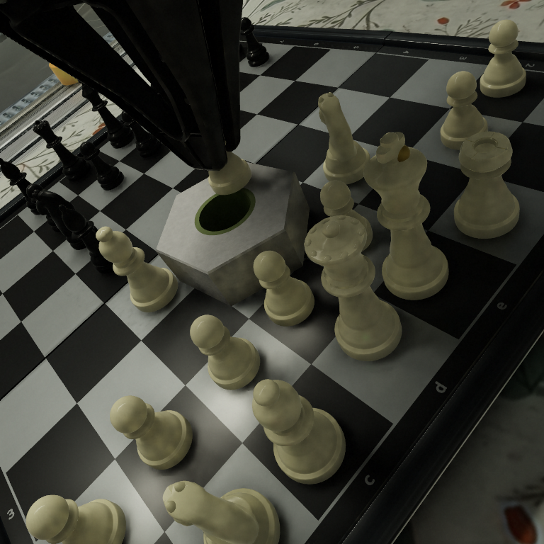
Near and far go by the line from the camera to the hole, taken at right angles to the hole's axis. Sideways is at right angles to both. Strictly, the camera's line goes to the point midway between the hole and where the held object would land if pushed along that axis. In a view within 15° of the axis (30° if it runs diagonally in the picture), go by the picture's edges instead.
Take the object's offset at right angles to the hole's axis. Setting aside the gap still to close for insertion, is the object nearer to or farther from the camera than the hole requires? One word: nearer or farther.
farther

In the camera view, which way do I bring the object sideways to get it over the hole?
To the left
